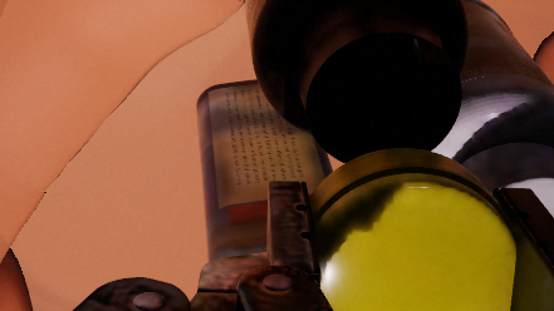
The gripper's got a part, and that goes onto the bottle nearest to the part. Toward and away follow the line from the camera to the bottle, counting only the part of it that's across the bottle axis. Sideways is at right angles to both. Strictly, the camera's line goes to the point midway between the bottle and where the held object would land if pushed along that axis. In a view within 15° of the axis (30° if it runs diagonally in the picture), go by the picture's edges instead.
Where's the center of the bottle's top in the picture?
(384,103)
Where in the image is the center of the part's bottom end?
(398,244)
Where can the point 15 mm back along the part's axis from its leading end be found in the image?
(413,285)
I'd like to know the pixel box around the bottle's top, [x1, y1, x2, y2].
[305, 31, 461, 169]
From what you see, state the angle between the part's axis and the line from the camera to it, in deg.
29°
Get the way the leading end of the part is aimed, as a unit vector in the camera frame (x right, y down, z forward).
[0.02, -0.25, 0.97]
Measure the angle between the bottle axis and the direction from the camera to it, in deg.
31°
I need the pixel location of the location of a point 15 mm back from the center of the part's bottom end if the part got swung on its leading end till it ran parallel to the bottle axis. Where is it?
(417,298)
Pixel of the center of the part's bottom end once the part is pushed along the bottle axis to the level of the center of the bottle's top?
(380,191)
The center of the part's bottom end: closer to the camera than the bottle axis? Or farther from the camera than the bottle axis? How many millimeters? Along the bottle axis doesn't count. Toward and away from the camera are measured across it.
Farther, 20 mm
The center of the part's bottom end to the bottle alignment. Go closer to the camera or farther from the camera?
Closer
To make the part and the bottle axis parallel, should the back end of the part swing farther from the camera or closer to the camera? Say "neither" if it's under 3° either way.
Farther
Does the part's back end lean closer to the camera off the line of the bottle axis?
Yes
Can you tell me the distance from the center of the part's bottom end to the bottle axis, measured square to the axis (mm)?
21 mm
